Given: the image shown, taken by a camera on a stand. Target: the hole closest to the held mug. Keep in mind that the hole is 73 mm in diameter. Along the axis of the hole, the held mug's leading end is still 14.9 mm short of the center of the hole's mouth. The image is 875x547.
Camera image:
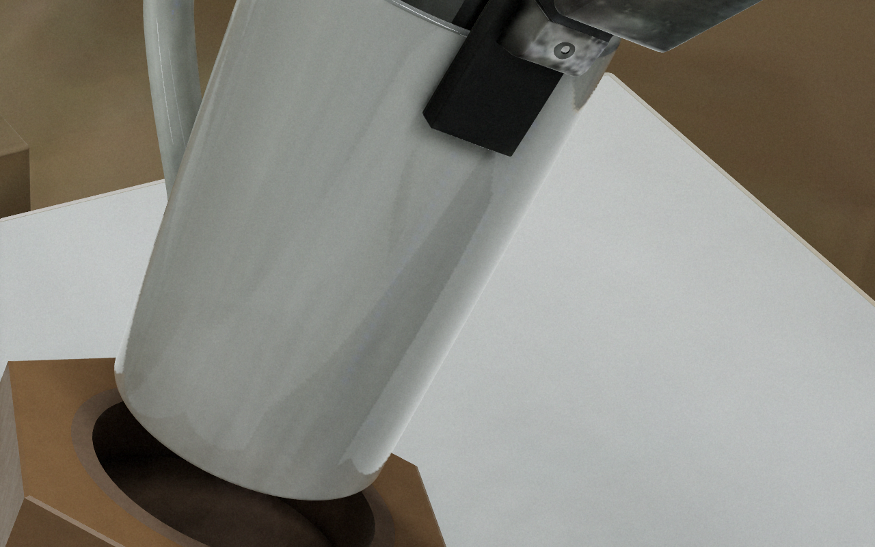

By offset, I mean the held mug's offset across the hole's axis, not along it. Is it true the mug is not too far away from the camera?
No
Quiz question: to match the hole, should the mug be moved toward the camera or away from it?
Toward it
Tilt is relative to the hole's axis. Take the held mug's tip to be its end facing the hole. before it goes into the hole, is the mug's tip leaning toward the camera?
no
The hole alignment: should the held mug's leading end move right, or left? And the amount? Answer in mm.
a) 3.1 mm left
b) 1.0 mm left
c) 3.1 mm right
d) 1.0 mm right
c
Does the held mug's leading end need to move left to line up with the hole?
No
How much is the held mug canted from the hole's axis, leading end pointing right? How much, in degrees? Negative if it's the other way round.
-1
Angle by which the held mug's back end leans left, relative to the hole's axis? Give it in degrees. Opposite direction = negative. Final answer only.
-1
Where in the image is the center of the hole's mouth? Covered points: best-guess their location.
(235, 479)
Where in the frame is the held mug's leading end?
(249, 412)
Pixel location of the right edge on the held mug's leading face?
(381, 470)
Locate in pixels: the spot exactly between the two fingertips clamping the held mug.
(459, 127)
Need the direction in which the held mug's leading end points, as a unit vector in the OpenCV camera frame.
[-0.39, 0.82, 0.42]
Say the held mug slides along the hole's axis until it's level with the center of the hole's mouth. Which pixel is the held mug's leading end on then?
(228, 463)
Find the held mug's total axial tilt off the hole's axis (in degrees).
4°
